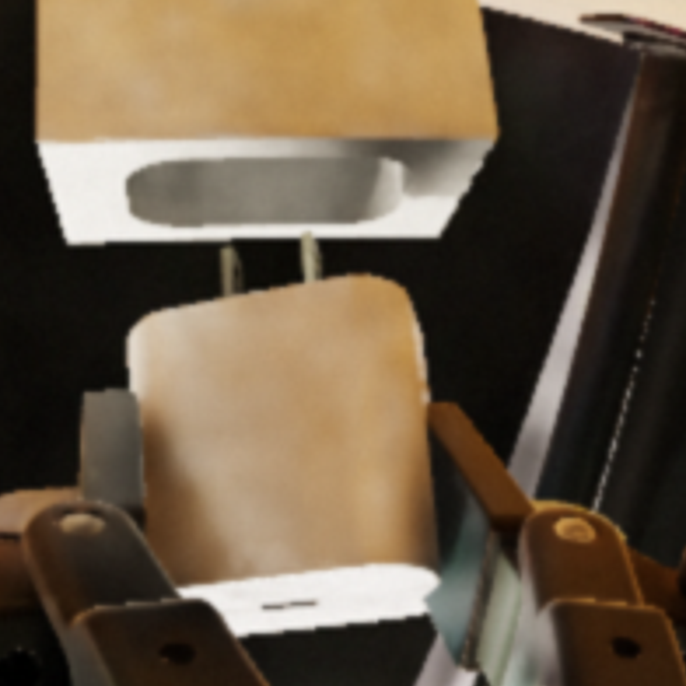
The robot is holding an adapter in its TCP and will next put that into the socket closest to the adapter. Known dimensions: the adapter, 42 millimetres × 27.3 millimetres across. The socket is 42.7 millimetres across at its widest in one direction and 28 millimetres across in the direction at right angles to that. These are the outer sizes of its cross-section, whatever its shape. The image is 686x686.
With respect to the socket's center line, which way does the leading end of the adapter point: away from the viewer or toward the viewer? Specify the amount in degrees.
14° away

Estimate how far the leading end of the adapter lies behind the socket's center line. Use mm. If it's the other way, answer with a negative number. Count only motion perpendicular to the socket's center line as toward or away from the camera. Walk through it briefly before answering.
Leading end at (270, 244), socket at (267, 193)
Gap along the axis ≈ 6.0 mm
Pushed straight in, it lands at (268, 209)
Its miss has a component of 15.1 px away from the viewer
Scale that way ≈ 2.36 px/mm
Offset = 15.1 / 2.36 = 6.4 mm
=> 6.4

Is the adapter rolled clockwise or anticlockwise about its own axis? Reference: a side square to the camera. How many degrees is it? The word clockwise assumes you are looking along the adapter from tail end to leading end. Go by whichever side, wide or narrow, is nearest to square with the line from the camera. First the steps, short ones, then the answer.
Across its leading end, its midline runs from (226, 253) to (314, 235)
Square to the camera, that would run from (224, 247) to (315, 241)
So it's rolled about 14° anticlockwise
=> 14° anticlockwise

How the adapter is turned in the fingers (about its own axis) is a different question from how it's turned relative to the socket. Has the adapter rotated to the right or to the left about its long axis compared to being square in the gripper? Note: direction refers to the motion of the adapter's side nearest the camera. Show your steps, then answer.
Across its leading end, its midline runs from (226, 253) to (314, 235)
Square in the fingers, that would run from (224, 242) to (314, 246)
So it's rolled about 25° to the left
=> Left

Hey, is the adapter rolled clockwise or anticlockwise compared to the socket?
Anticlockwise

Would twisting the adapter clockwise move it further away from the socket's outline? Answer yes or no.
No
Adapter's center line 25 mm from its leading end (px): (279, 388)
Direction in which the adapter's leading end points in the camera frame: [0.01, -0.93, 0.38]
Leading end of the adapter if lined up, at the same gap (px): (269, 230)
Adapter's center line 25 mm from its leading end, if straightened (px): (277, 401)
